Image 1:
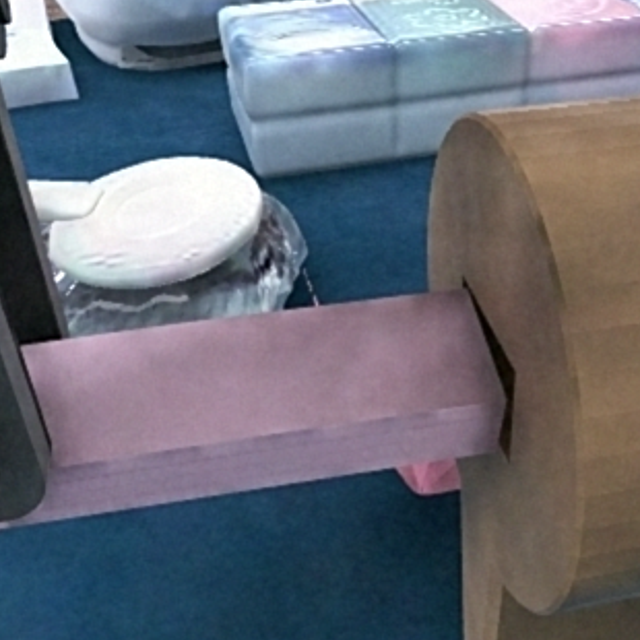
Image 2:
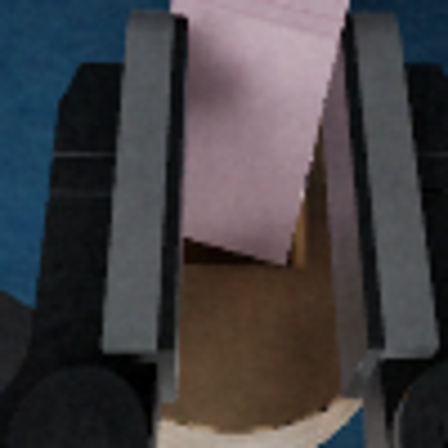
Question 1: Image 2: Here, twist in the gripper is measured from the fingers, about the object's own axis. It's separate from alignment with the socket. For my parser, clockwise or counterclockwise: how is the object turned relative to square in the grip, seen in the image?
clockwise
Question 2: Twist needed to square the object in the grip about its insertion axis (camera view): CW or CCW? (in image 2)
CCW
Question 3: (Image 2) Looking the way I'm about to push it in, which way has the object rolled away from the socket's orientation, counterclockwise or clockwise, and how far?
Clockwise, 14°.
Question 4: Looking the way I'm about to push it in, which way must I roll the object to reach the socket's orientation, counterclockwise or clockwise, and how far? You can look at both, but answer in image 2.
Counterclockwise, 14°.
